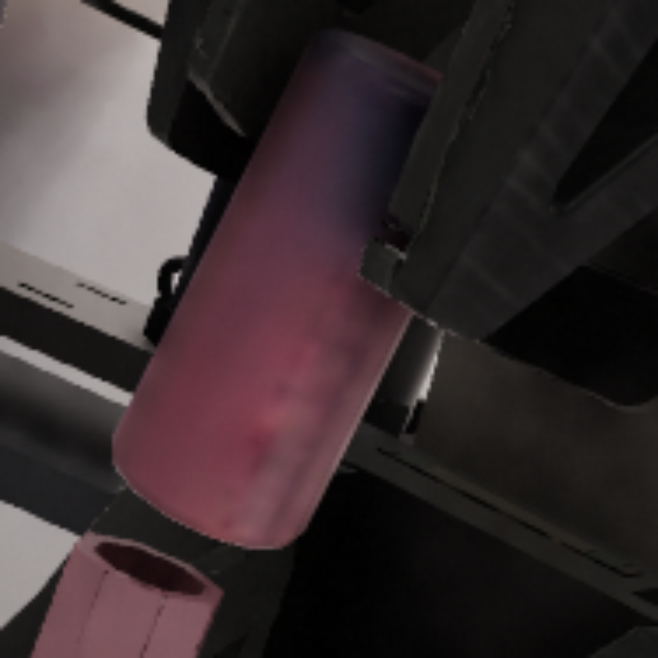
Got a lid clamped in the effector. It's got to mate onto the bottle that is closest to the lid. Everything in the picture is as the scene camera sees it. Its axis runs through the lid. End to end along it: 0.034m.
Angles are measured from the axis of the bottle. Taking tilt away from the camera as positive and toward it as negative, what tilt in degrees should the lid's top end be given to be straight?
+10°

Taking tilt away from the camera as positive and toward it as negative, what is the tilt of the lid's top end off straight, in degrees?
-10°

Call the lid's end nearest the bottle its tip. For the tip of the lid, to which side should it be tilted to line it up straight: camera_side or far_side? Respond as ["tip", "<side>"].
["tip", "camera_side"]

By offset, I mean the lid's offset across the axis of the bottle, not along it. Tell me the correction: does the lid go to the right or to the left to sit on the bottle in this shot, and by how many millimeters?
To the left, 1.8 millimeters

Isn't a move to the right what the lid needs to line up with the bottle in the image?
No

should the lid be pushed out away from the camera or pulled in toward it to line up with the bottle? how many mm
pulled in toward the camera, 1.9 mm

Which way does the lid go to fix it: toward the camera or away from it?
Toward the camera, 1.9 mm.

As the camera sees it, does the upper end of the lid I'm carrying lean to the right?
Yes

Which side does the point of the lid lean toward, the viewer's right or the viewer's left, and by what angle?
The viewer's left, 5°
